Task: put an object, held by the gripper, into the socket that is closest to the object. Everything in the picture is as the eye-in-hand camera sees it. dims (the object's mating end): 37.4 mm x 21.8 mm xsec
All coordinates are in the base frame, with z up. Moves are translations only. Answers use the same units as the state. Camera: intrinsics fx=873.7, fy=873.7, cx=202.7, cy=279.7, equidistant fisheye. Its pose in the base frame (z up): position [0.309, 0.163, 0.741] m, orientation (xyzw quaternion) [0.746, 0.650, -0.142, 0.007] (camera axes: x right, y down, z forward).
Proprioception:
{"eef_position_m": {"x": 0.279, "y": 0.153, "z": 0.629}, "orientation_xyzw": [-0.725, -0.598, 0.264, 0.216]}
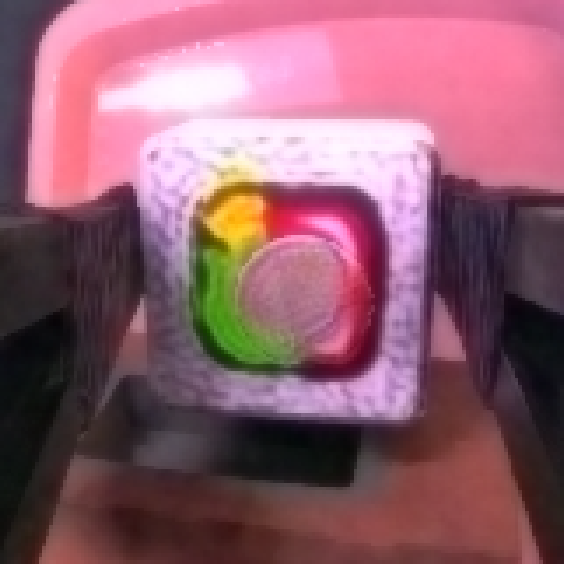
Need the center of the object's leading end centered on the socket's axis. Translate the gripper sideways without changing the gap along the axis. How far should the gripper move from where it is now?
{"x": -0.001, "y": -0.009, "z": 0.001}
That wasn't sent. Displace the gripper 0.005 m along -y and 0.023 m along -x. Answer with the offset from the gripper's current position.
{"x": -0.023, "y": -0.005, "z": 0.000}
